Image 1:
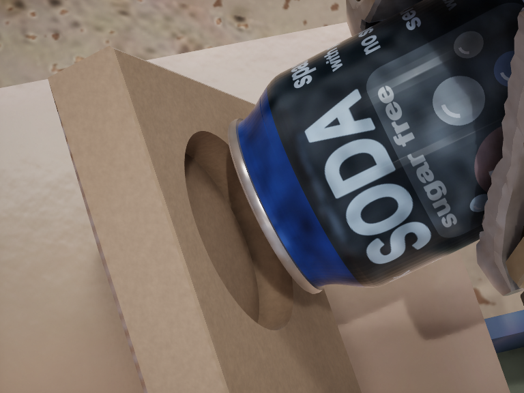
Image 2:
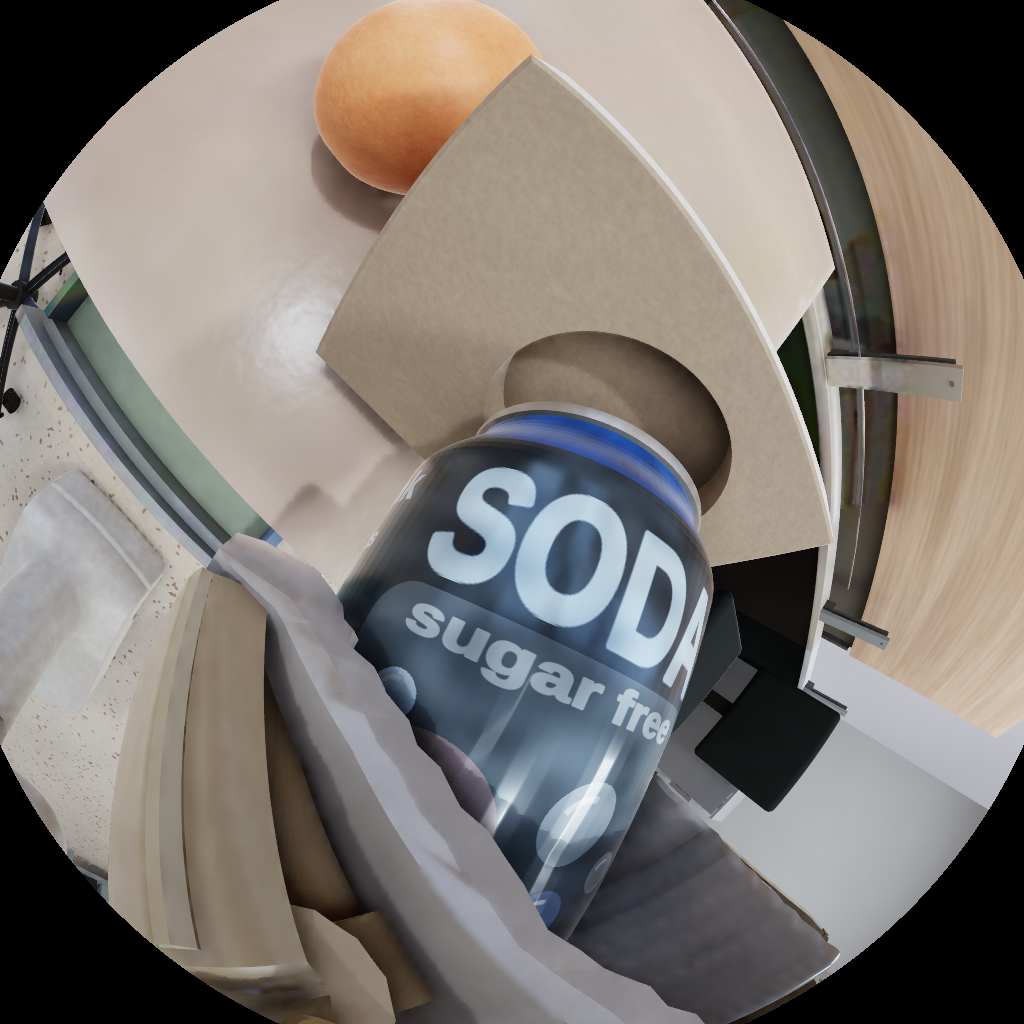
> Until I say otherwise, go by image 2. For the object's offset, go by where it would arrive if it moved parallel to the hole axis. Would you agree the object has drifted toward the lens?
No

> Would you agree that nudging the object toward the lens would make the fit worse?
No

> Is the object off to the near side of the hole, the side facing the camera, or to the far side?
far

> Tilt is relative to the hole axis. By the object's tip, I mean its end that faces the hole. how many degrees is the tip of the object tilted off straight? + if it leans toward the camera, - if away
+8°

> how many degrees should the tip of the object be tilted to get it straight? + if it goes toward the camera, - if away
-8°

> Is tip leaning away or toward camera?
toward
